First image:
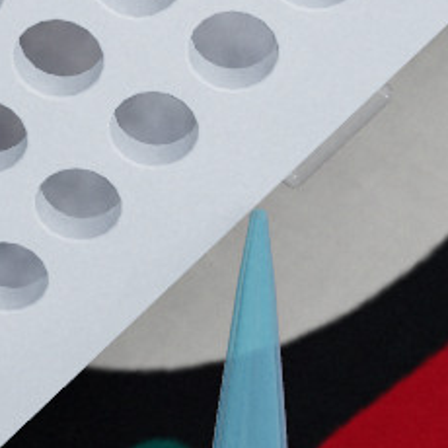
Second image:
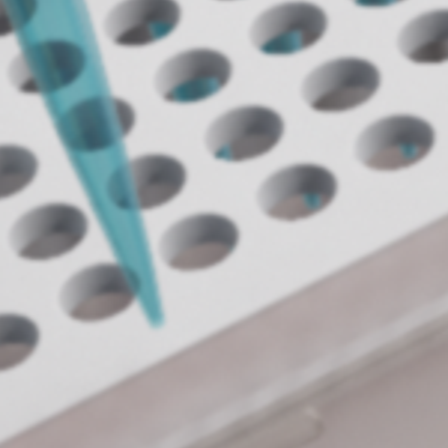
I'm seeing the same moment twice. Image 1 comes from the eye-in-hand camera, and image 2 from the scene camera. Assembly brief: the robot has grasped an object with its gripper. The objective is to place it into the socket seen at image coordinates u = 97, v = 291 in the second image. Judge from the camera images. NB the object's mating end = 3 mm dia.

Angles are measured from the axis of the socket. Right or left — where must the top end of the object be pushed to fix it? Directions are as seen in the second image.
It must be pushed to the right.
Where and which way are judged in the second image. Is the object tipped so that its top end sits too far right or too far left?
left
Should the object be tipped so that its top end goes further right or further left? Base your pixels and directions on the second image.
right
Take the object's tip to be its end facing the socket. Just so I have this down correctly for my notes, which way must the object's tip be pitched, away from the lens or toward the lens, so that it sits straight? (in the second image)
Toward
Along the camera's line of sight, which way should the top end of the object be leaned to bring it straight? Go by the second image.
Away from the camera
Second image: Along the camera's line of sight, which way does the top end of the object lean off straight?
Toward the camera
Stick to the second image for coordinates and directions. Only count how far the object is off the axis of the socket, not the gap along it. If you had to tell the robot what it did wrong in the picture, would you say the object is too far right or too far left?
I'd say it's too far right.
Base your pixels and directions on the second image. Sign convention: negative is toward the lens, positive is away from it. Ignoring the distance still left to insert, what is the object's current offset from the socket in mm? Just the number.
-10.3
